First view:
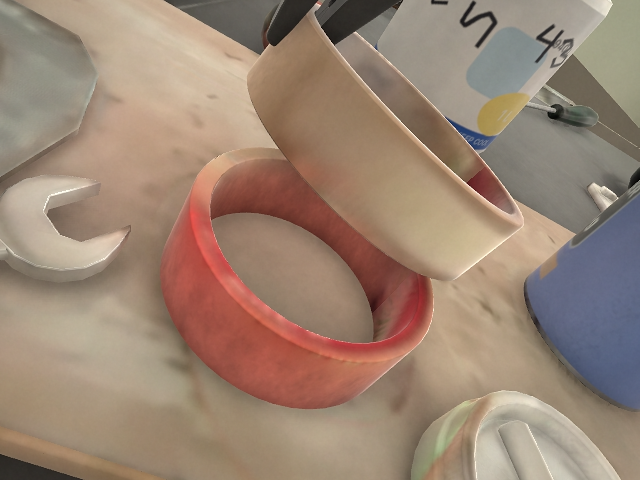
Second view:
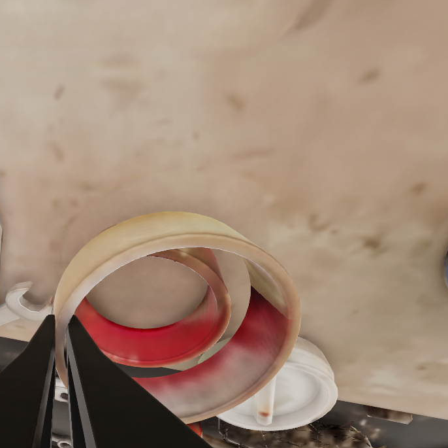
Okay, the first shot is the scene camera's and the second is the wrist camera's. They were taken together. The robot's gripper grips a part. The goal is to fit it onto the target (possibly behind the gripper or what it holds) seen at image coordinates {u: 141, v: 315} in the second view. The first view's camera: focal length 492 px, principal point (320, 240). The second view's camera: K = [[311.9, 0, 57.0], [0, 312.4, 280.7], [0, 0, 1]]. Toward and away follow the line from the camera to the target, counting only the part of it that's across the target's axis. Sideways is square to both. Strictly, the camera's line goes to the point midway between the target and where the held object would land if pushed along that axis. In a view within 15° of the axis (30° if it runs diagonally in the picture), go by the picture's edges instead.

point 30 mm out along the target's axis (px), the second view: (141, 364)
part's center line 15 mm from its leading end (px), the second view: (165, 333)
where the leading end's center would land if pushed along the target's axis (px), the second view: (153, 287)
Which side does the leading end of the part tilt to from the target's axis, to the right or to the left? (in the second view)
left
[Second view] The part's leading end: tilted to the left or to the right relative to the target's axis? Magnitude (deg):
13° left
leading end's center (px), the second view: (155, 311)
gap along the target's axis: 16 mm
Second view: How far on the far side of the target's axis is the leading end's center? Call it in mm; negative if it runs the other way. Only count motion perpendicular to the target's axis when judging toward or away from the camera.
-17
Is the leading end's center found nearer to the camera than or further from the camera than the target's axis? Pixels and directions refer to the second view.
nearer
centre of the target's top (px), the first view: (323, 239)
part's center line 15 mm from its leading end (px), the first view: (397, 131)
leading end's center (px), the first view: (361, 168)
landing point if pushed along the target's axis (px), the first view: (334, 205)
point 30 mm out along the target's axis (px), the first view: (381, 162)
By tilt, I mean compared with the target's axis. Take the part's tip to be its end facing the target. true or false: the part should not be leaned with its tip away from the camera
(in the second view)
true
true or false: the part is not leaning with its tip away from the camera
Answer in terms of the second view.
false
